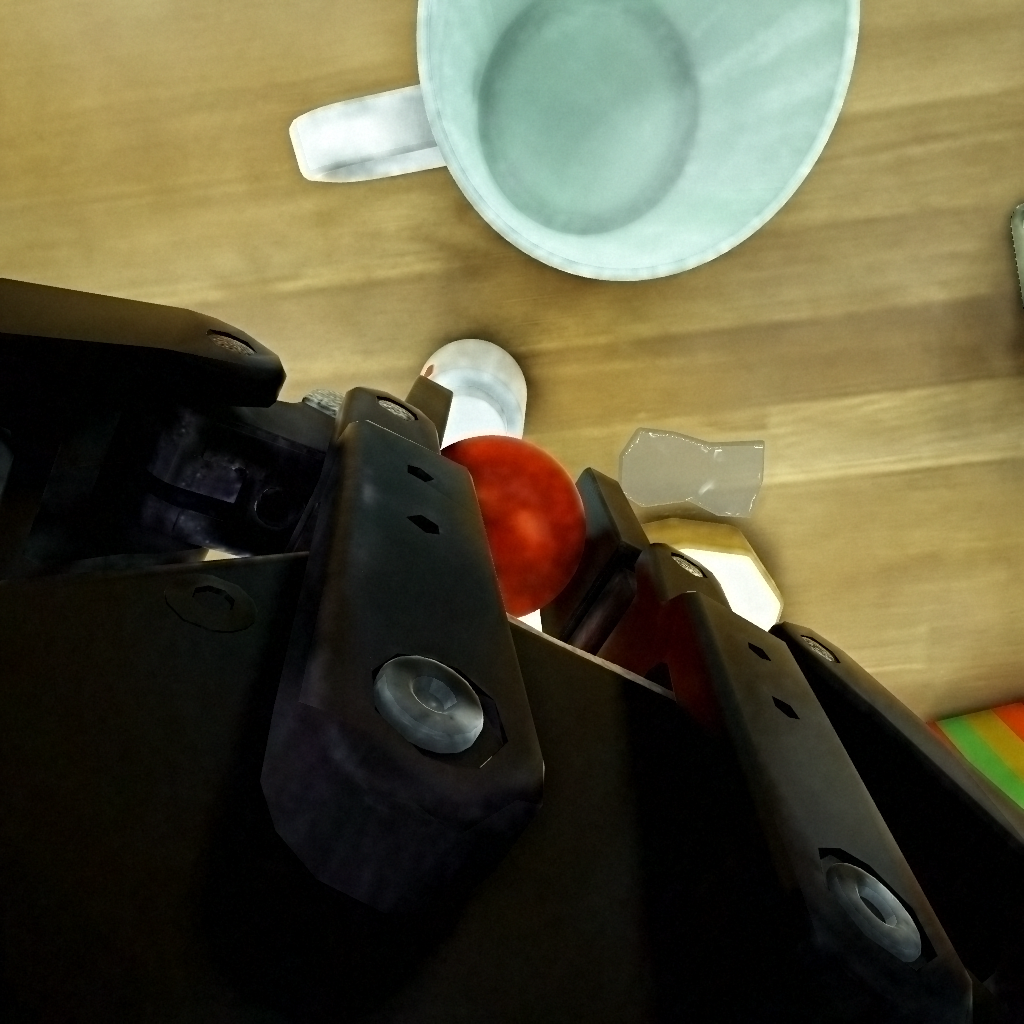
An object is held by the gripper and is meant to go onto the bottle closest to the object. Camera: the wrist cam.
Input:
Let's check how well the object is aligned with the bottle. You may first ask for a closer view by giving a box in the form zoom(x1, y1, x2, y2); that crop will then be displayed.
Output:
zoom(290, 300, 650, 660)
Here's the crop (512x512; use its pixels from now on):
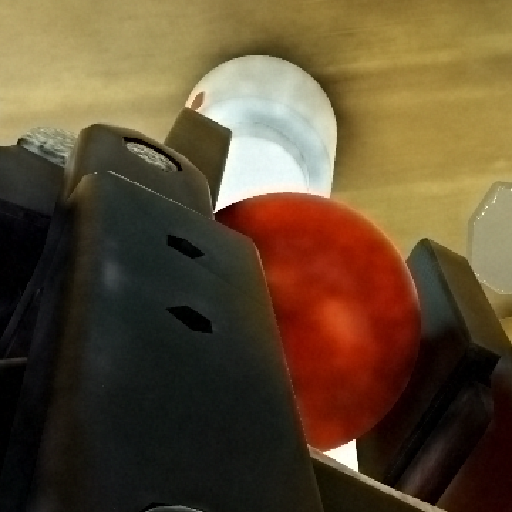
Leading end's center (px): (286,319)
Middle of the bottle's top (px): (246,197)
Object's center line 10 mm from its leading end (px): (290,349)
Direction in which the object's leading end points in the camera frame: [-0.07, -0.30, 0.95]
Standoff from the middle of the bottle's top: 65.0 mm
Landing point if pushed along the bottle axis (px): (294,172)
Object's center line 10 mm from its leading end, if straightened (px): (284,357)

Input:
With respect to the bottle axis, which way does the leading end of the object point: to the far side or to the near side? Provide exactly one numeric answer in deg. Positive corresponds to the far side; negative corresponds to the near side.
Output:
+5

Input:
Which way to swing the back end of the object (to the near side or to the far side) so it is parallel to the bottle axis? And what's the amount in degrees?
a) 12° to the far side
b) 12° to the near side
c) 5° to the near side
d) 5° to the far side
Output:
d

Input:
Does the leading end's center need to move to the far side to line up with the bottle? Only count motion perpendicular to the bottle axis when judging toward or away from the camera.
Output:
Yes

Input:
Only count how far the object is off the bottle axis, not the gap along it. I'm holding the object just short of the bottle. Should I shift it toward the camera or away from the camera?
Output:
I should shift it away from the camera.

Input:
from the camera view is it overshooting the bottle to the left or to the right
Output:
to the right

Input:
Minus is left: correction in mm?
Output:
-7.7 mm
